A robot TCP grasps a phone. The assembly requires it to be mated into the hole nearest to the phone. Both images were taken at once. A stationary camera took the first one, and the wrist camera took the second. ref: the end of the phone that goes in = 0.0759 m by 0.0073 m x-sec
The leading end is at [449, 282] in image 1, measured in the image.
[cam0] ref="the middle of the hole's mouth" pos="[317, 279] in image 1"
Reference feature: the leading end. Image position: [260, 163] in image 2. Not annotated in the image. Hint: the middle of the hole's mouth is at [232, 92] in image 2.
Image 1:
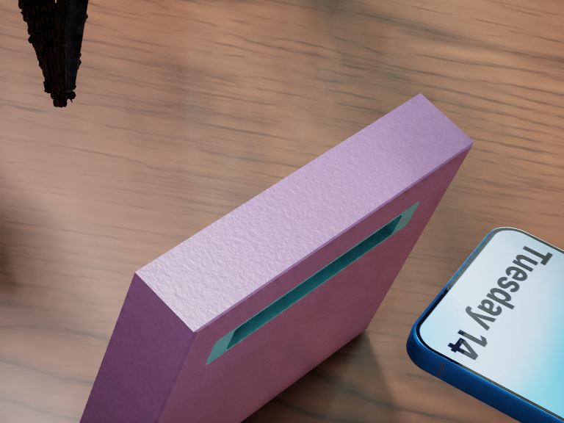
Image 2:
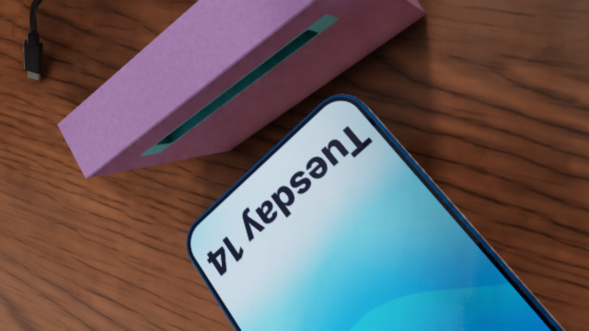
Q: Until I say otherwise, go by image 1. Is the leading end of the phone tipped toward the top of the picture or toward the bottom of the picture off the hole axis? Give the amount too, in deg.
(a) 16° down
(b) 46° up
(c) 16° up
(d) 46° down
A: a
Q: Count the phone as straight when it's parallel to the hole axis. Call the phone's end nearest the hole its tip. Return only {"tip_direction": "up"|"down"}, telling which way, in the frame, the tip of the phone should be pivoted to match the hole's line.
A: {"tip_direction": "up"}
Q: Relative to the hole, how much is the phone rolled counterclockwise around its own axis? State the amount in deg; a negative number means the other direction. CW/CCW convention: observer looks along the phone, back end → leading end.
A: -9
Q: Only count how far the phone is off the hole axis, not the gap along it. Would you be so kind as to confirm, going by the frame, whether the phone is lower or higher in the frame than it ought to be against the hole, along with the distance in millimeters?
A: Higher, 27.3 mm
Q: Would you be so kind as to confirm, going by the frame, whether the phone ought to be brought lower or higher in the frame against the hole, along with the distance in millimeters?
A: Lower, 27.3 mm
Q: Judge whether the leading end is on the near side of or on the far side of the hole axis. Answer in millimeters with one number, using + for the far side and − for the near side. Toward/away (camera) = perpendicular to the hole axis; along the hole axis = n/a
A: -16.3
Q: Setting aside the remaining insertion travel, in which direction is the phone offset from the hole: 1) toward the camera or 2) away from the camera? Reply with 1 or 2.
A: 1
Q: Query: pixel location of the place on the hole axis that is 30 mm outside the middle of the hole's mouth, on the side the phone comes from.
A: [385, 345]
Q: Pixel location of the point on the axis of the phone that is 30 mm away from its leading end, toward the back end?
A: [539, 329]
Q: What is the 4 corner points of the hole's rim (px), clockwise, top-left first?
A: [235, 329], [403, 213], [391, 234], [225, 350]
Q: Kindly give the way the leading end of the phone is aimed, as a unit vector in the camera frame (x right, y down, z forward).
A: [-0.85, -0.44, 0.27]
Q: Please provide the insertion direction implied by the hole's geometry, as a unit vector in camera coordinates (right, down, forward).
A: [-0.69, -0.67, 0.28]
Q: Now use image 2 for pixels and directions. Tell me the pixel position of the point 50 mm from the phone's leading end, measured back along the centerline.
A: [354, 290]
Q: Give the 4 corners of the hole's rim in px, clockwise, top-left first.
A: [154, 145], [307, 29], [319, 32], [171, 142]
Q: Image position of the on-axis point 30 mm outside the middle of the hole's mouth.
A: [270, 158]
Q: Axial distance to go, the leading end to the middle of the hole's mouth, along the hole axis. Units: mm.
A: 34.0 mm
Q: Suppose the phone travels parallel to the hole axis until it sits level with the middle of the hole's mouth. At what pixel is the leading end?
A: [209, 74]
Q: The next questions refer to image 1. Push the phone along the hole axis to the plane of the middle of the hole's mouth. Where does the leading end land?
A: [369, 206]
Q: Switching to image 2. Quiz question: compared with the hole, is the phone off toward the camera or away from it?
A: Toward it
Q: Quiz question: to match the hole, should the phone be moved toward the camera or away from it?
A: Away from it
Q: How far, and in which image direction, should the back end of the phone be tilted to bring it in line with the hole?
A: 7° to the left
